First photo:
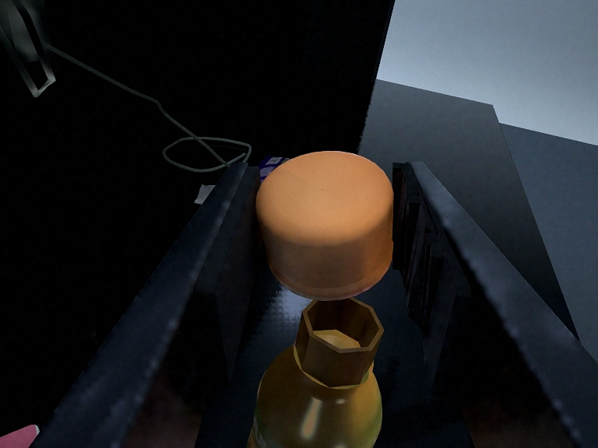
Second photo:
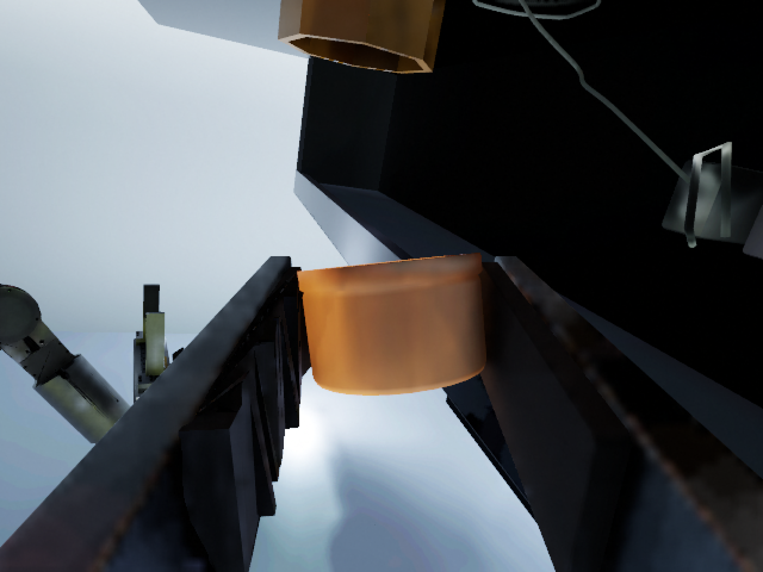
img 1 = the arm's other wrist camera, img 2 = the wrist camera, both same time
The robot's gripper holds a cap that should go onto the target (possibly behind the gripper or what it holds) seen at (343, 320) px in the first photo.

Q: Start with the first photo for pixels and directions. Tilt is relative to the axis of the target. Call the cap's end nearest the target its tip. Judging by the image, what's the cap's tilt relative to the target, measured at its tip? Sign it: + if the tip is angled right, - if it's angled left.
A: 12°
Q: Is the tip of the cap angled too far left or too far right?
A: Too far right
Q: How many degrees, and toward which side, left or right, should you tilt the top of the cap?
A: 12 degrees, right
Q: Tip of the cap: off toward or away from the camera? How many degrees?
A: Away, 19°
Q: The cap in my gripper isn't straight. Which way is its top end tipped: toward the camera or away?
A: Toward the camera.
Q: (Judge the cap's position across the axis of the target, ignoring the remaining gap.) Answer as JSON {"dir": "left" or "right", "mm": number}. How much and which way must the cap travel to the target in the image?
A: {"dir": "right", "mm": 8.8}
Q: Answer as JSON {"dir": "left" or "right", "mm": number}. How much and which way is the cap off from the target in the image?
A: {"dir": "left", "mm": 8.8}
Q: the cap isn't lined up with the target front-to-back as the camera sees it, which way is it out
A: forward, toward the camera
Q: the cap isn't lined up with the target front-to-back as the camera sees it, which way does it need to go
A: back, away from the camera
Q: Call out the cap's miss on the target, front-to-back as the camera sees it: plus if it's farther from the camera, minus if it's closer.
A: -10.1 mm
